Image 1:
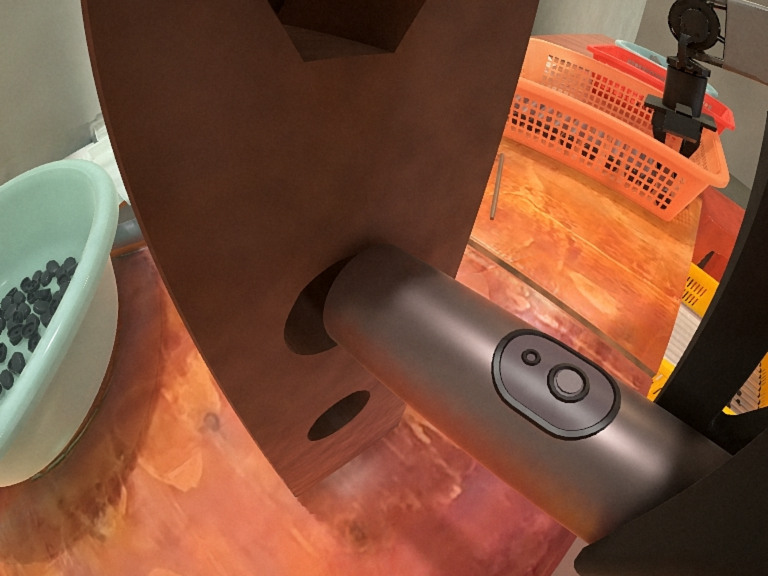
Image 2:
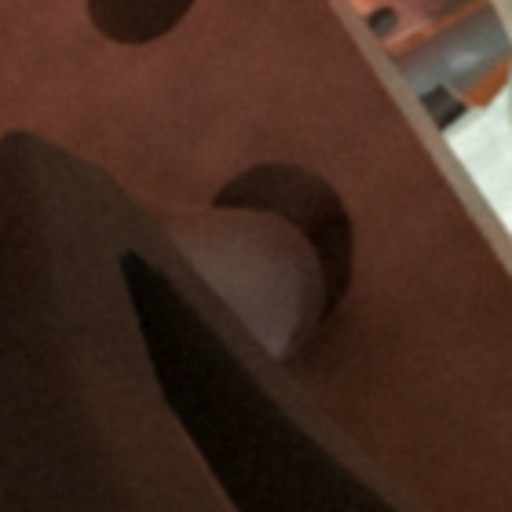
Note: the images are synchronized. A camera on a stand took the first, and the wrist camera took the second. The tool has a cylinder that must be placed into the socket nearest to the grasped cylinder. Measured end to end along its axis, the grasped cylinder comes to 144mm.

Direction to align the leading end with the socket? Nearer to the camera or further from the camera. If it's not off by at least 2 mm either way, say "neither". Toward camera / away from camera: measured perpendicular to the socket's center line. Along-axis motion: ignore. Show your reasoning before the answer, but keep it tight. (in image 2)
Image 2: leading end at (255, 284), socket at (272, 247)
Image 1: leading end at (369, 295), socket at (340, 307)
Let g be the gap along the axis, d the offset away from image 2's camera, and s the offset downward in image 2
s ≈ 6.4 mm
In image 2 it looks 0.3 mm out along the axis: 0.44 g + 0.9 d - 0.04 s = 0.3
In image 1 it looks 2.1 mm out along the axis: 0.87 g + 0.48 d - 0.13 s = 2.1
Solving: g = 4.1 mm, d = -1.4 mm
Final answer: neither
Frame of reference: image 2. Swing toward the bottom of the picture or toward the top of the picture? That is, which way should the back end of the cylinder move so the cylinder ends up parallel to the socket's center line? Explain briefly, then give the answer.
Leading end at (255, 284)
10 mm back along its center line: (230, 287)
If it were straight, that would be at (226, 274)
The difference has a component of 11.0 px toward the bottom of the picture
At about 7.08 px/mm, that's 11.0 / 7.08 = 1.6 mm
Its back end leans asin(1.6 / 10) = 9° that way, so its leading end points toward the top of the picture
Final answer: Up
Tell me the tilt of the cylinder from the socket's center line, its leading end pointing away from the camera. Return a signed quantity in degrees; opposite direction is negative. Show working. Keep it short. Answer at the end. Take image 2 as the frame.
Leading end at (255, 284)
10 mm back along its center line: (230, 287)
If it were straight, that would be at (226, 274)
The difference has a component of 7.1 px nearer to the camera
At about 6.06 px/mm, that's 7.1 / 6.06 = 1.2 mm
Its back end leans asin(1.2 / 10) = 7° that way, so its leading end points further from the camera
Final answer: 7
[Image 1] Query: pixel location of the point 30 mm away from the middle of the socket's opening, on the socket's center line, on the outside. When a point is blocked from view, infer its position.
(439, 413)
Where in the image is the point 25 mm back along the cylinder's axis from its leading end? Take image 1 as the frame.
(469, 367)
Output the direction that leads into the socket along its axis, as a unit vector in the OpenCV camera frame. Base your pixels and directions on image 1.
[-0.64, -0.62, 0.46]
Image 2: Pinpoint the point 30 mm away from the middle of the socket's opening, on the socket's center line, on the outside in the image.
(183, 206)
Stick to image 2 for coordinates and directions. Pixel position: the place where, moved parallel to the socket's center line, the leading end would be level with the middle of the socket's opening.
(266, 288)
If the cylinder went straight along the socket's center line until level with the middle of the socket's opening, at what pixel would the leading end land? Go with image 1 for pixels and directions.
(356, 283)
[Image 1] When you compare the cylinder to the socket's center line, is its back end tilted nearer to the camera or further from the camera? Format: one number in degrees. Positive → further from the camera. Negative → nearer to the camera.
-9
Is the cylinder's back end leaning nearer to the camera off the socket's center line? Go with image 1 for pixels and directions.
Yes
